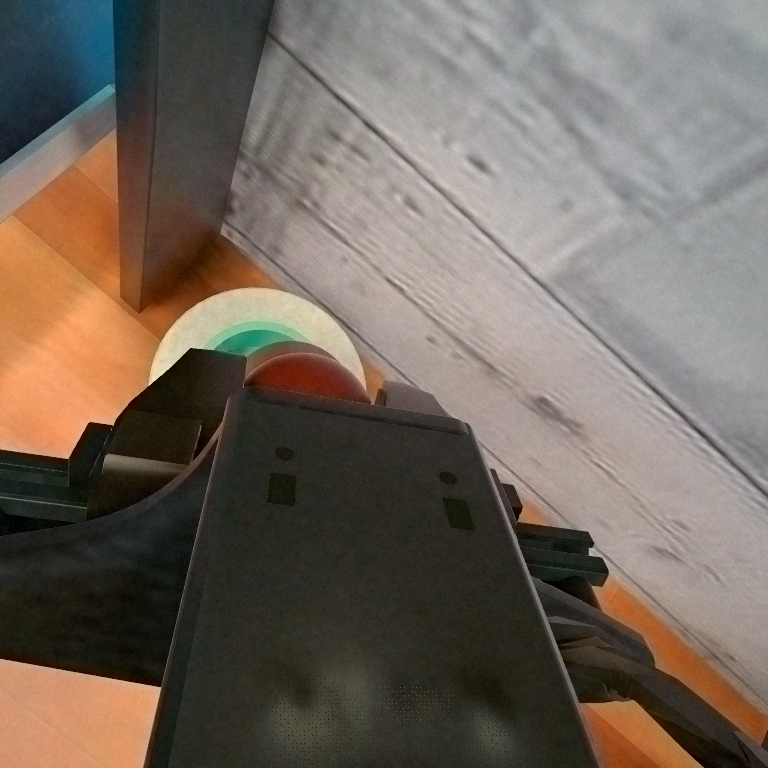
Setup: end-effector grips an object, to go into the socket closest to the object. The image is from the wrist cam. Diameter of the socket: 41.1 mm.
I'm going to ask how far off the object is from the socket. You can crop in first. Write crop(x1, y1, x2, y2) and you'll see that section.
crop(80, 280, 360, 560)
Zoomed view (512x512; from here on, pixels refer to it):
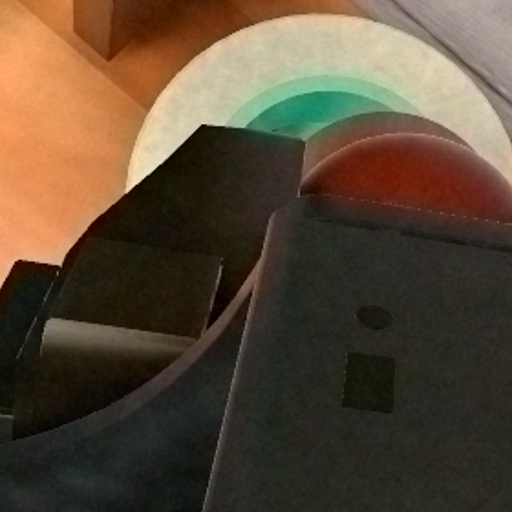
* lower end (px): [385, 232]
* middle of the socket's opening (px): [335, 202]
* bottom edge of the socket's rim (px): [331, 317]
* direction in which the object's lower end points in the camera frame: [-0.18, -0.04, 0.98]
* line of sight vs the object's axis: 5°
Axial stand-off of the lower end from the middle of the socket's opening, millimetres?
Hard to tell when looking along the axis: about 16 to 39 mm. A side view would help.
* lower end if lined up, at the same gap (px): [356, 176]
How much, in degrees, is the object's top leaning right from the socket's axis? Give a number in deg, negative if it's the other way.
-8
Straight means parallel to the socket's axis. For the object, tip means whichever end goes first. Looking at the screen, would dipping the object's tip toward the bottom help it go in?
Yes
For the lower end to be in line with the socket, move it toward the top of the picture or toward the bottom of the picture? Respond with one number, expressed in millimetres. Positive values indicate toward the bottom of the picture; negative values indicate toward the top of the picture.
-9
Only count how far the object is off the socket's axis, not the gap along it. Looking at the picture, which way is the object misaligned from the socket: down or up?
Down
